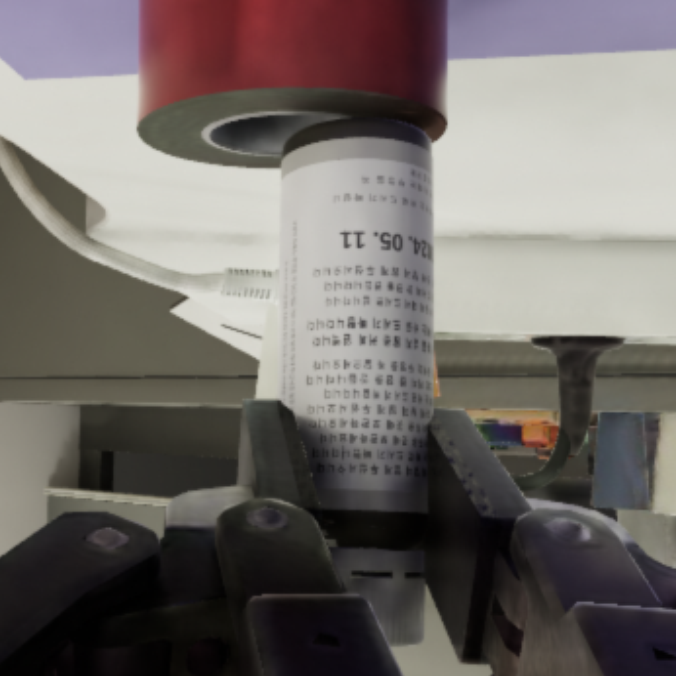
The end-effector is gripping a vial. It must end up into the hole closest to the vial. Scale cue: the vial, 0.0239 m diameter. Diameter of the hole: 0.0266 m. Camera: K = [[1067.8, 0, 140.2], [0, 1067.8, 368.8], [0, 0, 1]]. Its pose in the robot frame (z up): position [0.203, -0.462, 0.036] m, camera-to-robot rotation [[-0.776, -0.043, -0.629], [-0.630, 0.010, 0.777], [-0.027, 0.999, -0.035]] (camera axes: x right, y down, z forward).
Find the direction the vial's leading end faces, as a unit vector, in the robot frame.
[-0.08, 0.08, -0.99]
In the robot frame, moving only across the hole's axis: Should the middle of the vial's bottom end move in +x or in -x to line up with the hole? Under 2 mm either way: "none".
none
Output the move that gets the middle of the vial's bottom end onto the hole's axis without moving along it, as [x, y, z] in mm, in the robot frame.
[1.4, 13.4, 0.0]
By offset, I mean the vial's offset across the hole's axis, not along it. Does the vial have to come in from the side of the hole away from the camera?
No
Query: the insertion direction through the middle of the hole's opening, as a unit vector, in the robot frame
[0.00, 0.00, -1.00]
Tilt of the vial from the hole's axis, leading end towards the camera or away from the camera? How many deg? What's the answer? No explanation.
6.2° away
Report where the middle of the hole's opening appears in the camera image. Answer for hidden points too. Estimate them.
(289, 136)
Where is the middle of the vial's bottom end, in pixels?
(356, 141)
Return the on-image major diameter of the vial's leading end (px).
149
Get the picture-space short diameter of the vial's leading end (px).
52
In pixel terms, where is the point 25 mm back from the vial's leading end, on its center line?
(354, 293)
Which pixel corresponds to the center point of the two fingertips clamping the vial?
(347, 464)
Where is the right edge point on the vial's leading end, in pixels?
(431, 140)
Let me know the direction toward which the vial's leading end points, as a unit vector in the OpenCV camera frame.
[0.04, -0.99, 0.14]
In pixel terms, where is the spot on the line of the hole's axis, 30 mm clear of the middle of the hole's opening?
(285, 312)
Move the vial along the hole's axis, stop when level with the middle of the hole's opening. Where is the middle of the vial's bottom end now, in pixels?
(356, 122)
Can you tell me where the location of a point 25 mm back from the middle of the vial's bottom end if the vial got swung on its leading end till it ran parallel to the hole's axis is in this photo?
(353, 296)
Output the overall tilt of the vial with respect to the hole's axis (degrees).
6.2
